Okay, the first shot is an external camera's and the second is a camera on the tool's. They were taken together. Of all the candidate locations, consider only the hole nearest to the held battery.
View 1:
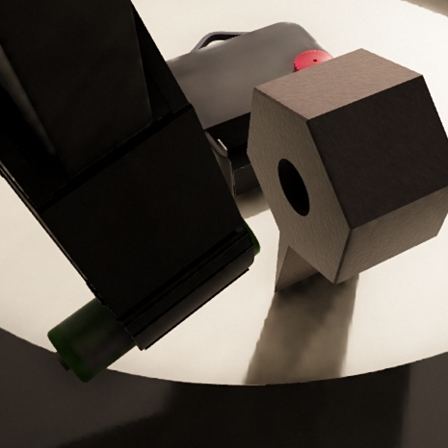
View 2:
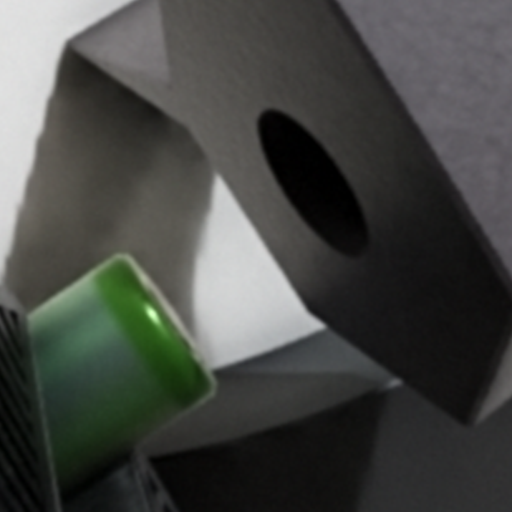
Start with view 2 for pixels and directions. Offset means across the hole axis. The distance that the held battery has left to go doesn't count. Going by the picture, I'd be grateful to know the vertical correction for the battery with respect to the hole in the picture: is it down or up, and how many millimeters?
Up, 2.6 mm
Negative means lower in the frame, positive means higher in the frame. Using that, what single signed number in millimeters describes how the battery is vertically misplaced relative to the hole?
-2.6 mm
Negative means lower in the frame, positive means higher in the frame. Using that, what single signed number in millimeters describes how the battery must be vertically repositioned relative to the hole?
+2.6 mm
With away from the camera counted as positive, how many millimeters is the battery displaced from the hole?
3.0 mm
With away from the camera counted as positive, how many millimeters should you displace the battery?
-3.0 mm
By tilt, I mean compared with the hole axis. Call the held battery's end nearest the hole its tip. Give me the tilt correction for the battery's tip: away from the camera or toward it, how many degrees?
Away from the camera, 14°
